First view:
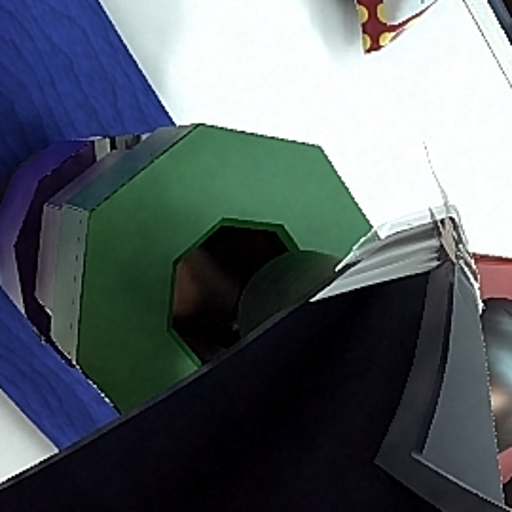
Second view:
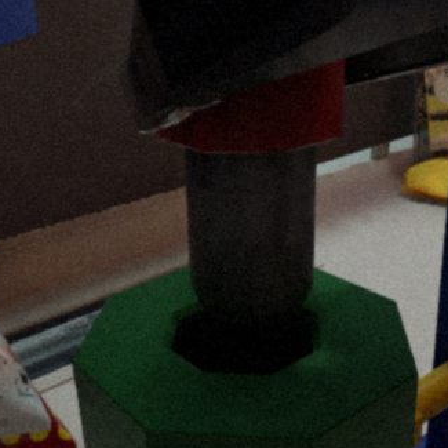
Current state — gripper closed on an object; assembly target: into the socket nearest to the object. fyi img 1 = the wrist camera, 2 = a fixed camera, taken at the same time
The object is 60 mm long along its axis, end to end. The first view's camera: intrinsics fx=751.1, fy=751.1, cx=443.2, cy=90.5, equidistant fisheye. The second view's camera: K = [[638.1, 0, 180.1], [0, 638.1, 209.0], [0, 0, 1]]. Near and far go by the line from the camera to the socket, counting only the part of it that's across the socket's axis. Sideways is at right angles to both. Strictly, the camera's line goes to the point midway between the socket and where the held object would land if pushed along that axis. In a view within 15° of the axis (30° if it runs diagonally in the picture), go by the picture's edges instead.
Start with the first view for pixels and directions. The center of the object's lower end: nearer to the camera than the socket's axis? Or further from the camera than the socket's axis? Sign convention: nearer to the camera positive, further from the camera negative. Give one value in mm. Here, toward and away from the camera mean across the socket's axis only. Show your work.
The first view: leading end at (287, 312), socket at (244, 300)
The second view: leading end at (251, 301), socket at (240, 330)
Let g be the gap along the axis, d the offset away from the first view's camera, and s the offset downward in the first view
s ≈ -0.6 mm
In the first view it looks 8.4 mm out along the axis: 0.48 g + 0.88 d = 8.4
In the second view it looks 6.0 mm out along the axis: 0.86 g + 0.47 d - 0.18 s = 6.0
Solving: g = 2.3 mm, d = 8.3 mm
Answer: -8.3
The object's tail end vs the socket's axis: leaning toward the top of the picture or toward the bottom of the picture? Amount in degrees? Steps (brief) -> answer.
Leading end at (287, 312)
50 mm back along its center line: (472, 376)
If it were straight, that would be at (475, 372)
The difference has a component of 4.6 px toward the bottom of the picture
At about 7.29 px/mm, that's 4.6 / 7.29 = 0.6 mm
Its tail end leans asin(0.6 / 50) = 1° that way, so its leading end points toward the top of the picture
Answer: 1 degree down
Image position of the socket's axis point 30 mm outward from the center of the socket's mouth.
(334, 332)
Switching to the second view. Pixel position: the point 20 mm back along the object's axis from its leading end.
(250, 210)
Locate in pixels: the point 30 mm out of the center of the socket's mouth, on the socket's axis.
(236, 185)
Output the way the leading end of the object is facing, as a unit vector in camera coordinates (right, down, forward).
[0.05, 0.94, 0.35]
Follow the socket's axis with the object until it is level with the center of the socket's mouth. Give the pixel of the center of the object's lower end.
(251, 310)
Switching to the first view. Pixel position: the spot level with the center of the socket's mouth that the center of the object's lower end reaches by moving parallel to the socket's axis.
(281, 310)
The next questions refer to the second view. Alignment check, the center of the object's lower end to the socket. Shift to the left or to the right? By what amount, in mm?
2.3 mm left
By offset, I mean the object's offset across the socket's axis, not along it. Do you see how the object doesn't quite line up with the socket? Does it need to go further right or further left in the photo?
It needs to go further left.
